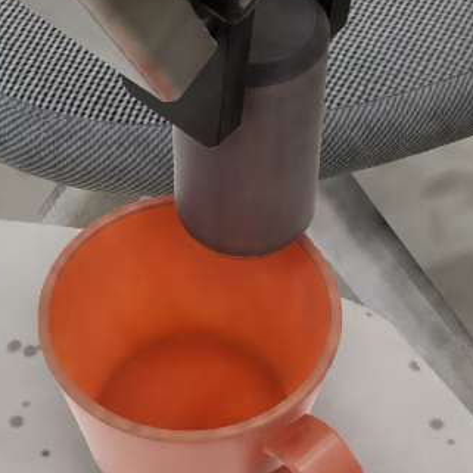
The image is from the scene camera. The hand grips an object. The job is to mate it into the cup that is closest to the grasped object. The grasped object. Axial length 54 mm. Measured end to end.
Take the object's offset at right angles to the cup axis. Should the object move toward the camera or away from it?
toward
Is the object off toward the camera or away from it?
away
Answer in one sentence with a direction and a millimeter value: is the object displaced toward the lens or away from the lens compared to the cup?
It is displaced 23.2 mm away from the lens.
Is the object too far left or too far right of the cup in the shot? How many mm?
Right, 11.0 mm
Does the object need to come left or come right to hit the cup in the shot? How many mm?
Left, 11.0 mm
